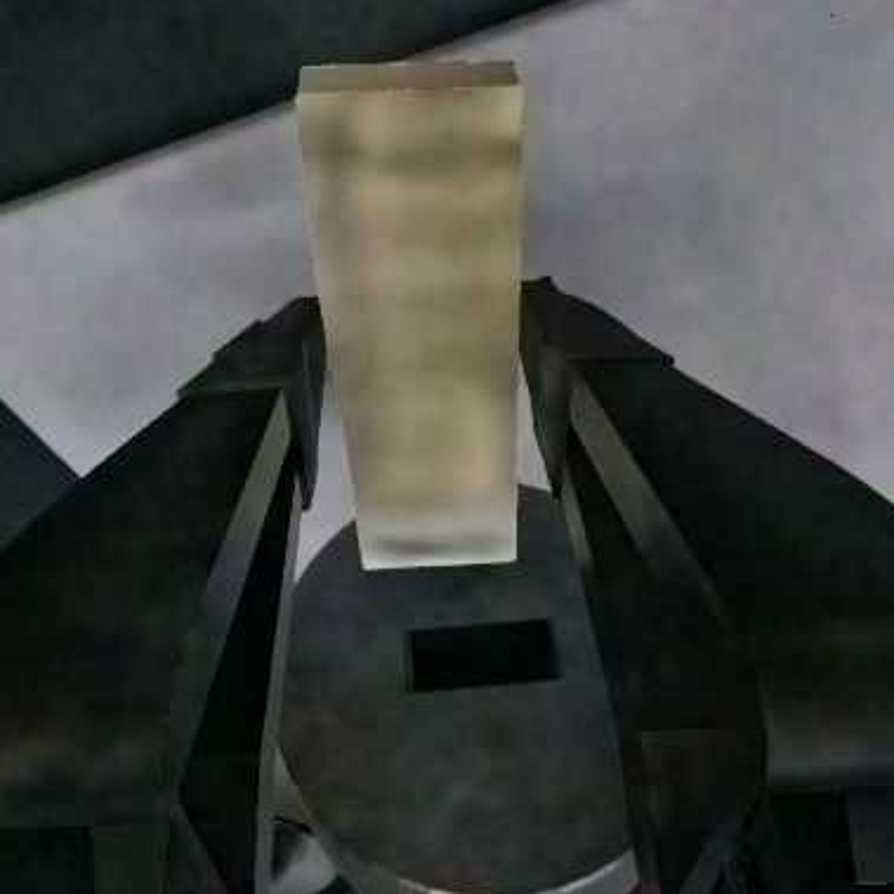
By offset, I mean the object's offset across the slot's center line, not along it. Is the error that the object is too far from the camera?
Yes

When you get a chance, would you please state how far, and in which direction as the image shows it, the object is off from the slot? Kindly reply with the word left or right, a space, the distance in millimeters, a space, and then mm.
left 6.6 mm

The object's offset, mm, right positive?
-6.6 mm

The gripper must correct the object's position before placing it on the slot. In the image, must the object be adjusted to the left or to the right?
To the right

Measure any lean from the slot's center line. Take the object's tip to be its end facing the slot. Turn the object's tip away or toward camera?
away

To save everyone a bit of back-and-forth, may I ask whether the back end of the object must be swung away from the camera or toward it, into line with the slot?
Toward

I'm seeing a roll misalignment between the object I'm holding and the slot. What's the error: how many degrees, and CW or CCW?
1.8° CW
